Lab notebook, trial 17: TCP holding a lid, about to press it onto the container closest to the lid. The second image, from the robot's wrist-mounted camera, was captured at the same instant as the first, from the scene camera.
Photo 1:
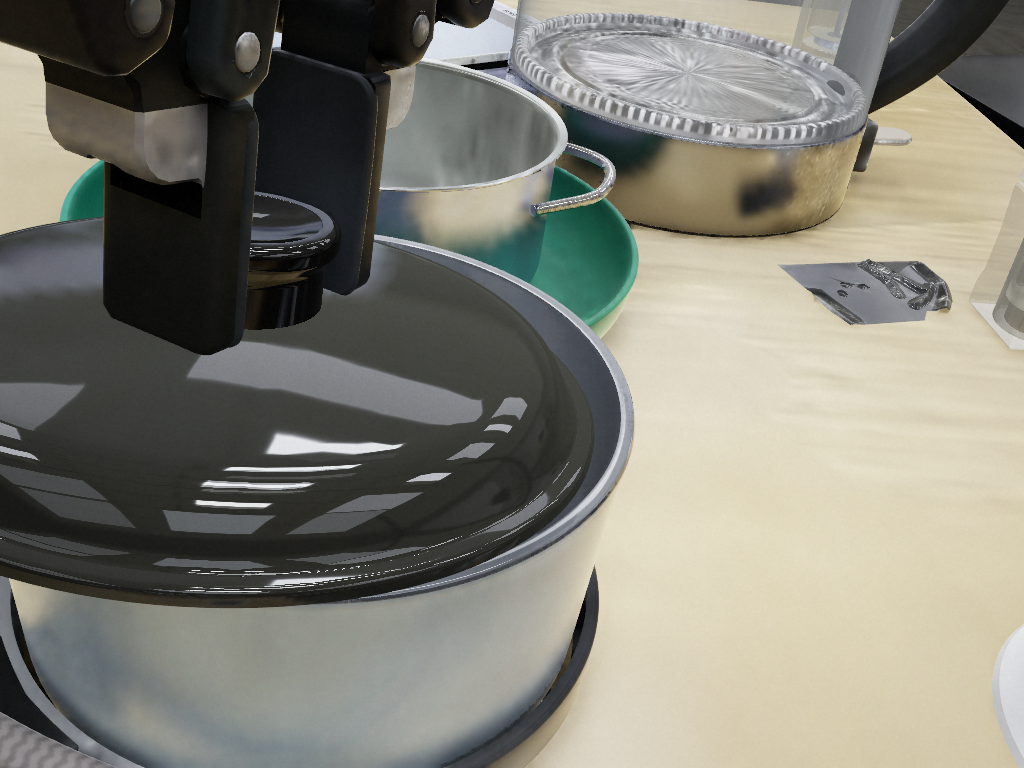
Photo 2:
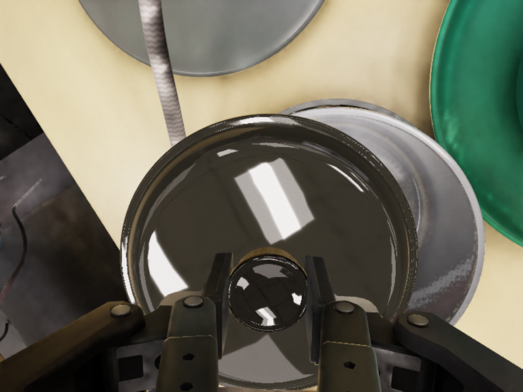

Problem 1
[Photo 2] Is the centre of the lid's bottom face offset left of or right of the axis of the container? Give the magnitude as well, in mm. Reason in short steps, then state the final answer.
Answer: Leading end at (268, 263), container at (332, 253)
Gap along the axis ≈ 12.1 mm
Pushed straight on, it lands at (272, 252)
Its miss has a component of 59.5 px left
Scale that way ≈ 2.32 px/mm
Offset = 59.5 / 2.32 = 25.6 mm
Final answer: 25.6 mm left
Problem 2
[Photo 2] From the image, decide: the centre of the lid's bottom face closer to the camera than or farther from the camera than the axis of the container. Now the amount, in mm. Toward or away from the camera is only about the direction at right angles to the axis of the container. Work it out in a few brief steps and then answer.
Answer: Photo 2: leading end at (268, 263), container at (332, 253)
Photo 1: leading end at (236, 378), container at (319, 369)
Let g be the gap along the axis, d the offset away from photo 2's camera, and s the offset to the right in photo 2
s ≈ -25.7 mm
In photo 2 it looks 4.2 mm out along the axis: 0.38 g + 0.91 d + 0.16 s = 4.2
In photo 1 it looks -2.0 mm out along the axis: 0.84 g - 0.36 d + 0.41 s = -2.0
Solving: g = 11.9 mm, d = 4.1 mm
Final answer: 4.1 mm farther
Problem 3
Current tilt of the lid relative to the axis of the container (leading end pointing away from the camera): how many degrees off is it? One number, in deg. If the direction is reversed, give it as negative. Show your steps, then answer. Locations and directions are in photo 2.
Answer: Leading end at (268, 263)
20 mm back along its center line: (268, 284)
If it were straight, that would be at (261, 285)
The difference has a component of 1.8 px closer to the camera
At about 2.46 px/mm, that's 1.8 / 2.46 = 0.7 mm
Its tail end leans asin(0.7 / 20) = 2° that way, so its leading end points farther from the camera
Final answer: 2
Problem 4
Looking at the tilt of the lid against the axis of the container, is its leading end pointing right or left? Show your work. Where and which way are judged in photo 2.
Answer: Leading end at (268, 263)
20 mm back along its center line: (268, 284)
If it were straight, that would be at (261, 285)
The difference has a component of 7.1 px right
At about 2.71 px/mm, that's 7.1 / 2.71 = 2.6 mm
Its tail end leans asin(2.6 / 20) = 7° that way, so its leading end points left
Final answer: left
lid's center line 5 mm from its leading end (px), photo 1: (237, 351)
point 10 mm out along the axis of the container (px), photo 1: (320, 325)
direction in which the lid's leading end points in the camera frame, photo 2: [0.02, -0.24, 0.97]
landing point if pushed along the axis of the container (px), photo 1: (236, 436)
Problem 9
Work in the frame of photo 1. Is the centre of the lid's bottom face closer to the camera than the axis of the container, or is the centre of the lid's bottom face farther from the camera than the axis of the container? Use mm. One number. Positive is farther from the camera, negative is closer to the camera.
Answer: -21.6
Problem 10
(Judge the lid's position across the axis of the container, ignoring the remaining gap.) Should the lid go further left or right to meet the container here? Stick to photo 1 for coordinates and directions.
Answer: right
